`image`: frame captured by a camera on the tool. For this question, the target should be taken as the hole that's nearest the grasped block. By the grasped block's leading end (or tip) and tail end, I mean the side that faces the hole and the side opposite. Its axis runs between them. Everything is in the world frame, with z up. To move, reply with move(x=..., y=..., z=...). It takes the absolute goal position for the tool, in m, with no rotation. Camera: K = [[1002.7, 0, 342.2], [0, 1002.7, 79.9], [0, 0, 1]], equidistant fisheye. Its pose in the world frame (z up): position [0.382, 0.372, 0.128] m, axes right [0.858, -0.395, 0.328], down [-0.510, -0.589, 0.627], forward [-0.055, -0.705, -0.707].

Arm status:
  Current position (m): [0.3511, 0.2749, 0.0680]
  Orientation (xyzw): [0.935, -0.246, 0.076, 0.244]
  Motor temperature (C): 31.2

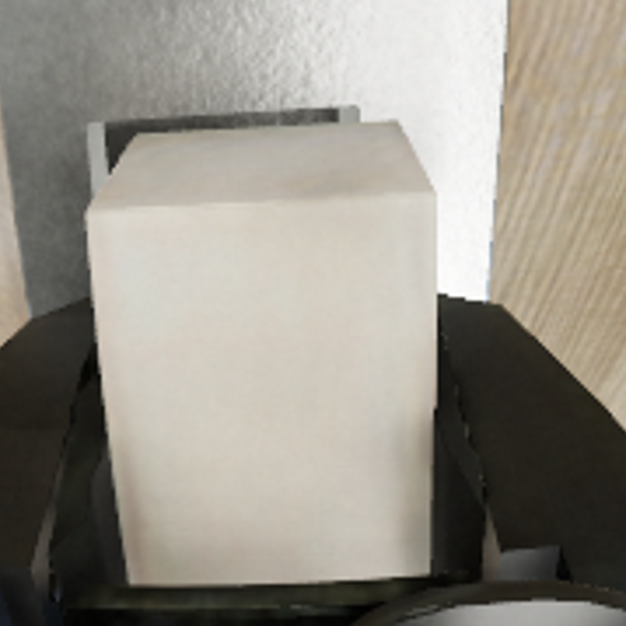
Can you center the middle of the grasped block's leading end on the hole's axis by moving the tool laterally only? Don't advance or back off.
move(x=0.3469, y=0.2771, z=0.0670)
